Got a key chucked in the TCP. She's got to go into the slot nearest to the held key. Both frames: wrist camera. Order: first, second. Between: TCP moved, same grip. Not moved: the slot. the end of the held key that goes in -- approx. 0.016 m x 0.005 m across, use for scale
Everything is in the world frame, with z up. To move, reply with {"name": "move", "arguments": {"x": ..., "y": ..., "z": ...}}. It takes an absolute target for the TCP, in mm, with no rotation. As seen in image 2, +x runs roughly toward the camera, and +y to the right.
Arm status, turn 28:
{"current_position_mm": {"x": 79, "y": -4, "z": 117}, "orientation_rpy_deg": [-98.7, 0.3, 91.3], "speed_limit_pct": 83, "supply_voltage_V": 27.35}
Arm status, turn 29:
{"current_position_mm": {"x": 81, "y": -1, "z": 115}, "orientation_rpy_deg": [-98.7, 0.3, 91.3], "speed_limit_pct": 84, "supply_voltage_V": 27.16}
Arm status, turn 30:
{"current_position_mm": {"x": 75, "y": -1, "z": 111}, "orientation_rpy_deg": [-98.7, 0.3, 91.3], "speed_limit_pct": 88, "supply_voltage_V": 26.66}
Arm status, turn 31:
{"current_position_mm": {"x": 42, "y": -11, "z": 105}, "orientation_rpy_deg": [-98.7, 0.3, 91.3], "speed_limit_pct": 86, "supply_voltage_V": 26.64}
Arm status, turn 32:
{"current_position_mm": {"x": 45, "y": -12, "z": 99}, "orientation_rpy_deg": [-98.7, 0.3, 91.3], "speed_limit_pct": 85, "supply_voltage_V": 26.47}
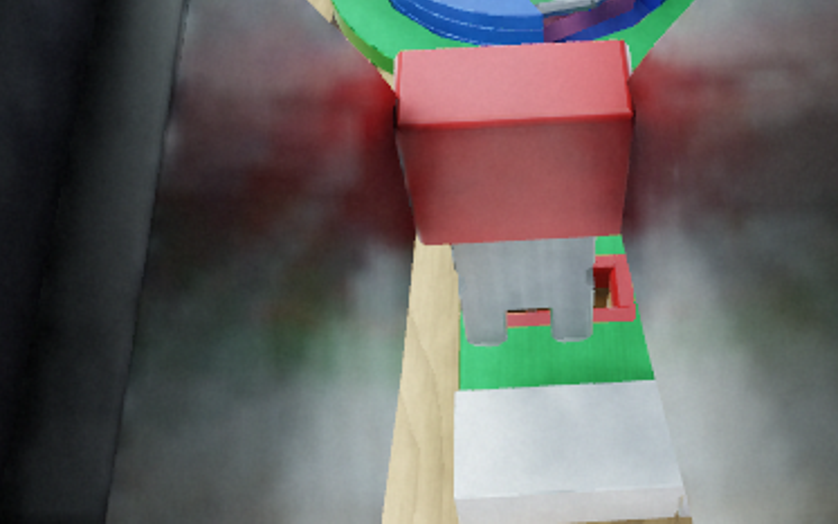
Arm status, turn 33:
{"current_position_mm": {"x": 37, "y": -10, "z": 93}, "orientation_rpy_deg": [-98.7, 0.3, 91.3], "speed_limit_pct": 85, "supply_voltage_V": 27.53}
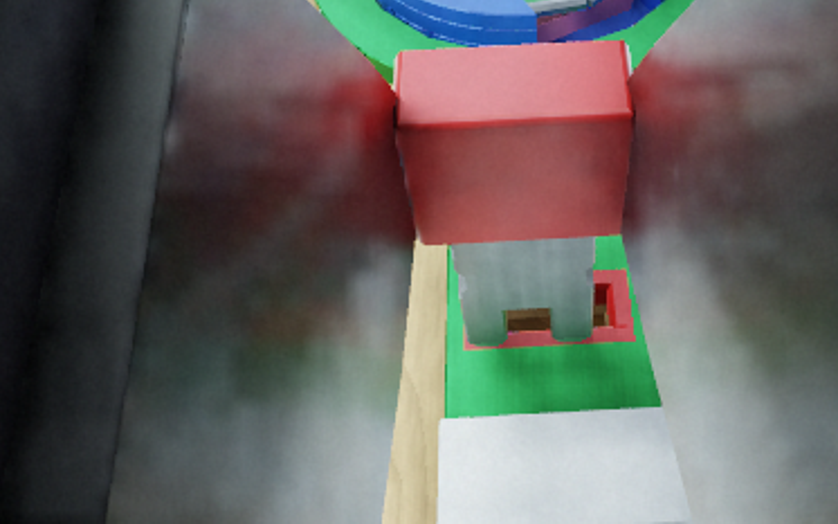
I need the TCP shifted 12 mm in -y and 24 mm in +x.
{"name": "move", "arguments": {"x": 61, "y": -22, "z": 93}}
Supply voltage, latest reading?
27.53 V
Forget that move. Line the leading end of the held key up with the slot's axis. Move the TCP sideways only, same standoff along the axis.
{"name": "move", "arguments": {"x": 31, "y": -8, "z": 93}}
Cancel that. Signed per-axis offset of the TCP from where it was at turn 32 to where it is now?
{"x": -8, "y": 2, "z": -6}
